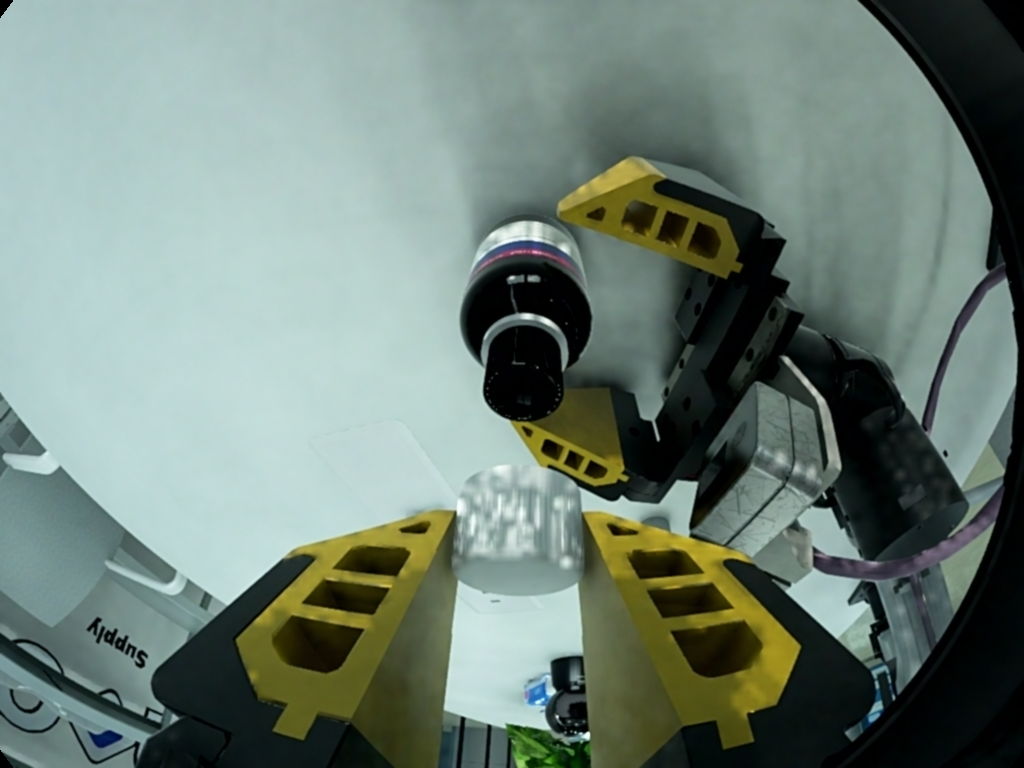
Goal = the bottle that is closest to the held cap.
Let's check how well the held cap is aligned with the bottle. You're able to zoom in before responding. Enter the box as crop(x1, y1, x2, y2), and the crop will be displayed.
crop(400, 280, 700, 580)
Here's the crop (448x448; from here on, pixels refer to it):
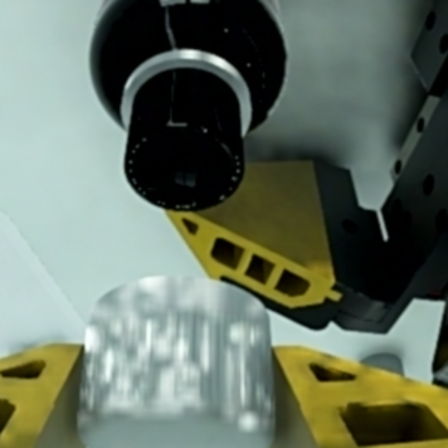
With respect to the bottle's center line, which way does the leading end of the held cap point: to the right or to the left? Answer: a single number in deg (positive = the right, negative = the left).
-0.7
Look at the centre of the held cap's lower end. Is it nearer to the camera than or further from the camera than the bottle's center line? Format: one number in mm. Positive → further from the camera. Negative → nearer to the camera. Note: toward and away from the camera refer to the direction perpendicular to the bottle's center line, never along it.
0
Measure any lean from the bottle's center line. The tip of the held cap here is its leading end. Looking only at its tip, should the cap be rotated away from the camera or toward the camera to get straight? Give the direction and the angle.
Away from the camera, 5.5°
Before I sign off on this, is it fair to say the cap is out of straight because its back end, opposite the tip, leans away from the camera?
Yes
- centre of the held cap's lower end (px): (179, 325)
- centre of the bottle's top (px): (183, 168)
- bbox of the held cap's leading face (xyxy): [89, 275, 269, 365]
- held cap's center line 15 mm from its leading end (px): (176, 417)
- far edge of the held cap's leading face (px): (177, 365)
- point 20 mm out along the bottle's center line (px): (180, 246)
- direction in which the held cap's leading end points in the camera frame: [0.04, -0.71, 0.71]
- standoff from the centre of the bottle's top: 36 mm
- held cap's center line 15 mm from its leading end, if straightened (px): (175, 412)
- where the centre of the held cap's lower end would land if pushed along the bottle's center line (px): (185, 169)
